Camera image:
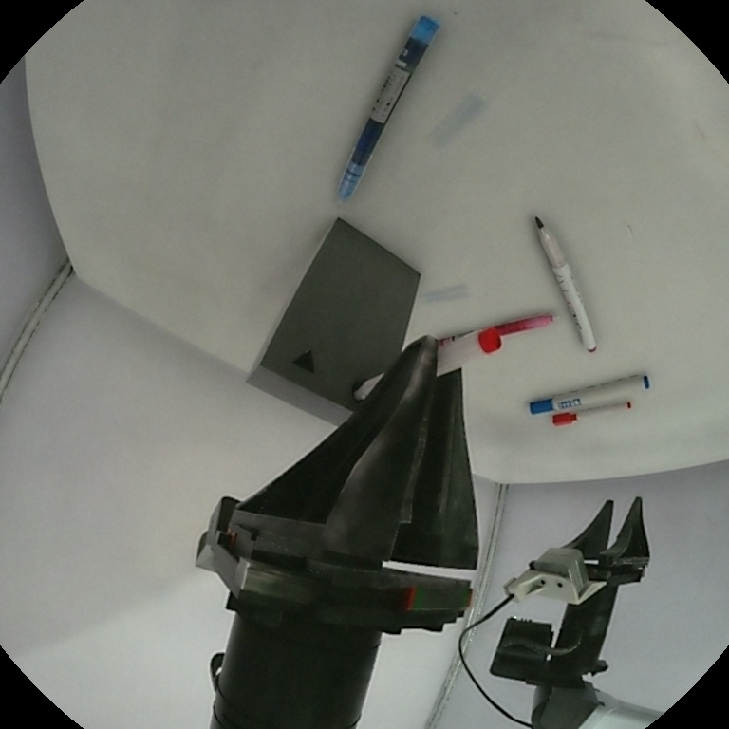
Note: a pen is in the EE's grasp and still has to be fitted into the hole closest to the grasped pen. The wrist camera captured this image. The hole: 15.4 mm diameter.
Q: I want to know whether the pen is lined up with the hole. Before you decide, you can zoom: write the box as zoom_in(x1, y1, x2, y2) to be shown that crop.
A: zoom_in(300, 340, 400, 440)
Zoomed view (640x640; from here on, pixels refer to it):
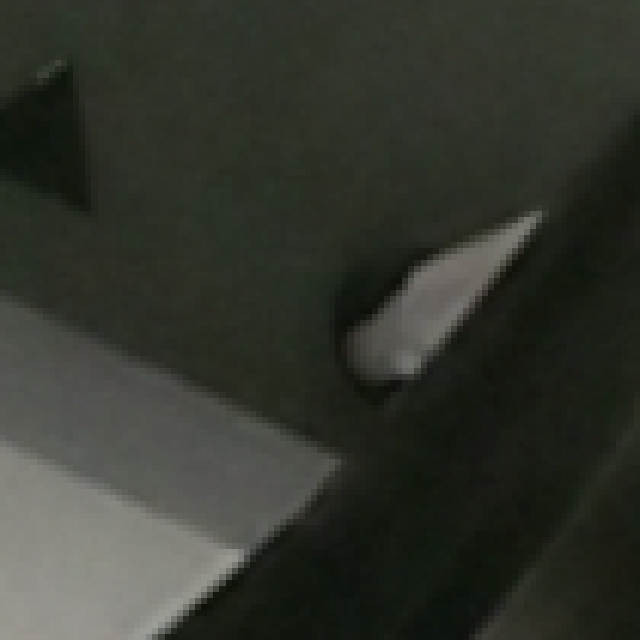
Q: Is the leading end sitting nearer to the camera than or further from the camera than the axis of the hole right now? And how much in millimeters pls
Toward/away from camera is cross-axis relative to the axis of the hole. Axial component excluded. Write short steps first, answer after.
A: Leading end at (363, 356), hole at (414, 333)
Gap along the axis ≈ 1.0 mm
Pushed straight in, it lands at (357, 358)
Its miss has a component of 61.8 px nearer to the camera
Scale that way ≈ 10.47 px/mm
Offset = 61.8 / 10.47 = 5.9 mm
Answer: 5.9 mm nearer
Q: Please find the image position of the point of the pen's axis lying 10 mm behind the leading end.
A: (434, 328)
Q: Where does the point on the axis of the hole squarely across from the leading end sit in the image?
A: (420, 331)
